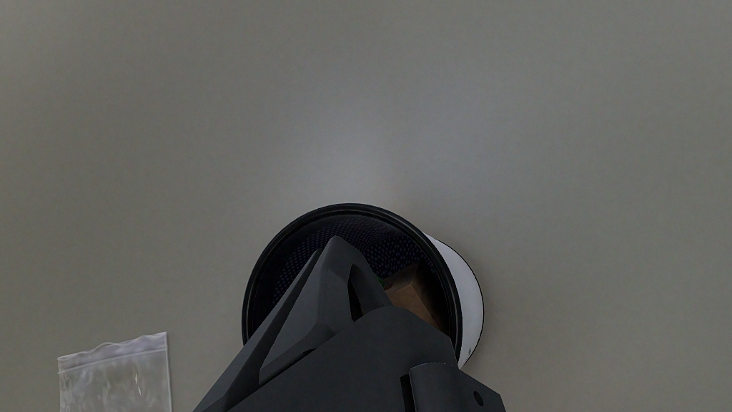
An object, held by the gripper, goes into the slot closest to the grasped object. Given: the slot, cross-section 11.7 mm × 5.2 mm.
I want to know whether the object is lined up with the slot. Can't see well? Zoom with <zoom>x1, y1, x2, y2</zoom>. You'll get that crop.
<zoom>350, 230, 450, 330</zoom>
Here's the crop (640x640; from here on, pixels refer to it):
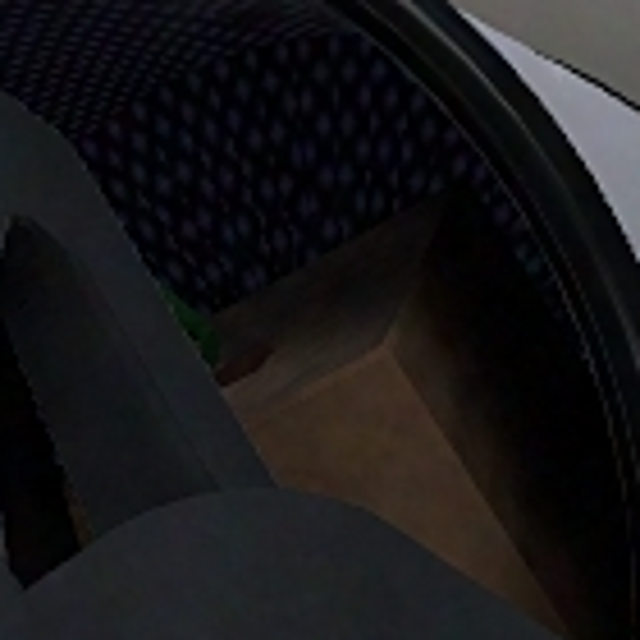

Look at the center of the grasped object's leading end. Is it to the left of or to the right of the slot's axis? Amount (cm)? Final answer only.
0.05 cm right

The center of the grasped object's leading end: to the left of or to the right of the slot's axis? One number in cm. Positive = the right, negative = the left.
0.05

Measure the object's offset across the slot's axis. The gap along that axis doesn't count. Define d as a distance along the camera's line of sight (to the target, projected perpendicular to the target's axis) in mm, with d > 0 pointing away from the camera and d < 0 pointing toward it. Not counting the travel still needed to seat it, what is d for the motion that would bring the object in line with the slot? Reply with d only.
4.0

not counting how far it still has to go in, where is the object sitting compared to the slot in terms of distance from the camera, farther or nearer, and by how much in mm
nearer, 4.0 mm

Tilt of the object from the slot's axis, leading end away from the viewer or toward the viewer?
away

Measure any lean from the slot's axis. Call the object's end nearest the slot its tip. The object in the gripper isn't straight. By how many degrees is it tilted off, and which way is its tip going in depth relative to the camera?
18°, tip away from the camera

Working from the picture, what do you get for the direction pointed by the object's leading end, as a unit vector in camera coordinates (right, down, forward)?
[0.70, 0.63, 0.34]

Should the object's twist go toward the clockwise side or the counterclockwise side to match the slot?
counterclockwise

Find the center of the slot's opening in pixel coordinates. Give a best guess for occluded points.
(200, 390)

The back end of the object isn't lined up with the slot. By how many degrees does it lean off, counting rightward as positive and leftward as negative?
-16°

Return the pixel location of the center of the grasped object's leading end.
(202, 378)

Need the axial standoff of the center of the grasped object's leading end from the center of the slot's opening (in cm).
0.14

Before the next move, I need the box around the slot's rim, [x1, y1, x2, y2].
[117, 335, 282, 445]

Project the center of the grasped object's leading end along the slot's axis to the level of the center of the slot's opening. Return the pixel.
(214, 397)

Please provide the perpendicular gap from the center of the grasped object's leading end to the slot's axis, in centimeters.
0.40
